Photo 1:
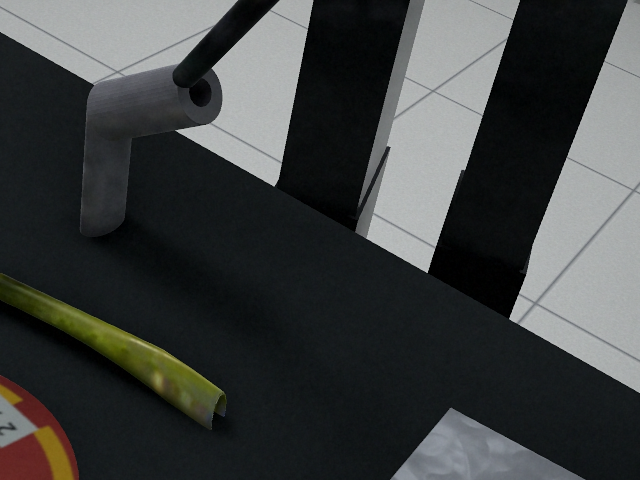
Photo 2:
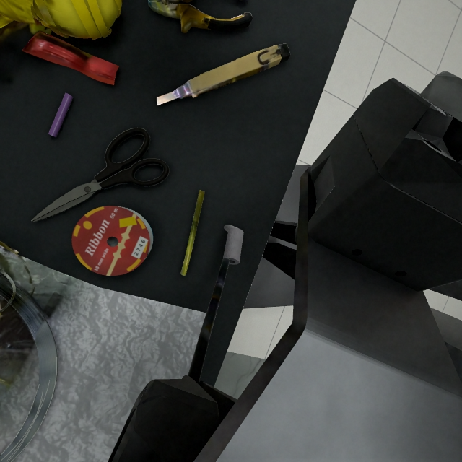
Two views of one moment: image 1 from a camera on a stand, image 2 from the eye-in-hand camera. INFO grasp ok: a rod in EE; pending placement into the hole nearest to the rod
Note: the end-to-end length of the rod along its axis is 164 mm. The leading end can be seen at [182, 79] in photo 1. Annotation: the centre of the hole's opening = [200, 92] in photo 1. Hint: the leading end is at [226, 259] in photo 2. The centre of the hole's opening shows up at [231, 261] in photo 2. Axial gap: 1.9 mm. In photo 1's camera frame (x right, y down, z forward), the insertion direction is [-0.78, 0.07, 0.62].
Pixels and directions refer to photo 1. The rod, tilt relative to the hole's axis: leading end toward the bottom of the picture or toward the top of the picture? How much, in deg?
down, 19 degrees
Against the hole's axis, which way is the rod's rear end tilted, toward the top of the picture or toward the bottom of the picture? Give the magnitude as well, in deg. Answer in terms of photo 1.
up, 19 degrees
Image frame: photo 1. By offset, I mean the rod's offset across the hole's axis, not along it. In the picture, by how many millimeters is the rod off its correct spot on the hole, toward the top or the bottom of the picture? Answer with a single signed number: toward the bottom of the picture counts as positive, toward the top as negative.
-4.5 mm
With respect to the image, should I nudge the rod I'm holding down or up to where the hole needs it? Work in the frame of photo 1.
down
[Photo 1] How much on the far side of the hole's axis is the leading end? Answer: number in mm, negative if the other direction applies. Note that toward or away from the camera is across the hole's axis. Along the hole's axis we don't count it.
-8.0
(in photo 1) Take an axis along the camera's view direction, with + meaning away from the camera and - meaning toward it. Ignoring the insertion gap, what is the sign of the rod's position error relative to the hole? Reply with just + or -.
-
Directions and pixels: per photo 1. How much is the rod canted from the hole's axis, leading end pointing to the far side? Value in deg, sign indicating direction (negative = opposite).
14
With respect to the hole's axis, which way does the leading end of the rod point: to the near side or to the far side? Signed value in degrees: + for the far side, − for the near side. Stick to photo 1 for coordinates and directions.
14
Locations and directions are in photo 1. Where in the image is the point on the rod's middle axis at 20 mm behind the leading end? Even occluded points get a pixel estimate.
[214, 45]
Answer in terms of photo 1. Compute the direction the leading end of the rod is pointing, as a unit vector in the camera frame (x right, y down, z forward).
[-0.52, 0.32, 0.79]
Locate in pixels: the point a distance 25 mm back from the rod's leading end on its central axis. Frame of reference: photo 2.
[221, 277]
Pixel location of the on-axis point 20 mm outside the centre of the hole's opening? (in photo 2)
[228, 279]
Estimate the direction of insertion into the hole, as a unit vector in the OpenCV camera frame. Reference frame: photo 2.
[0.15, -0.84, 0.51]
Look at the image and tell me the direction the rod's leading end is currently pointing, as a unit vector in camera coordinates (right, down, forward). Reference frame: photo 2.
[0.17, -0.56, 0.81]
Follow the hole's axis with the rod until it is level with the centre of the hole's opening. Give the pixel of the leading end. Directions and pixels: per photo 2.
[226, 257]
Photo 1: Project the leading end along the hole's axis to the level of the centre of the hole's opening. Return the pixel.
[177, 80]
